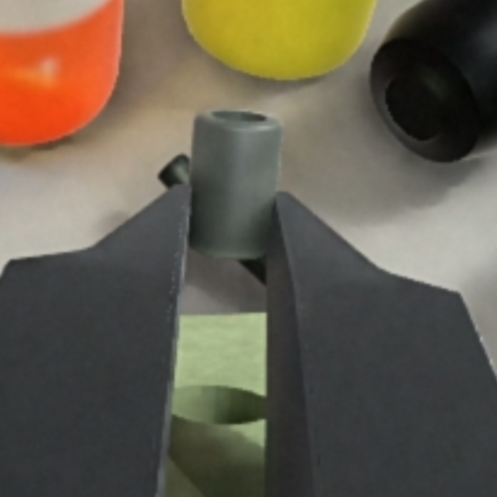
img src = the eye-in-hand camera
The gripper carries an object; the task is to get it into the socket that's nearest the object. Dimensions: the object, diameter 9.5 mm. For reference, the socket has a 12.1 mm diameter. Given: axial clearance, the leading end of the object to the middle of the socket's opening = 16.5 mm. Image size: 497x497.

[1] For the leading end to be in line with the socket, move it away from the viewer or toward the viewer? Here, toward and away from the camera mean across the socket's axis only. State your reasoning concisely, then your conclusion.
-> Leading end at [227, 247], socket at [216, 403]
Gap along the axis ≈ 16.5 mm
Pushed straight in, it lands at [216, 388]
Its miss has a component of 15.4 px away from the viewer
Scale that way ≈ 3.05 px/mm
Offset = 15.4 / 3.05 = 5.0 mm
Answer: toward
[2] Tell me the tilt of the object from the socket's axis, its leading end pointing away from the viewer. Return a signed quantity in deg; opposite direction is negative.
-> 9
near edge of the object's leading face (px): [226, 261]
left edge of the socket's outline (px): [159, 398]
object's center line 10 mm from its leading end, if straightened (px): [234, 156]
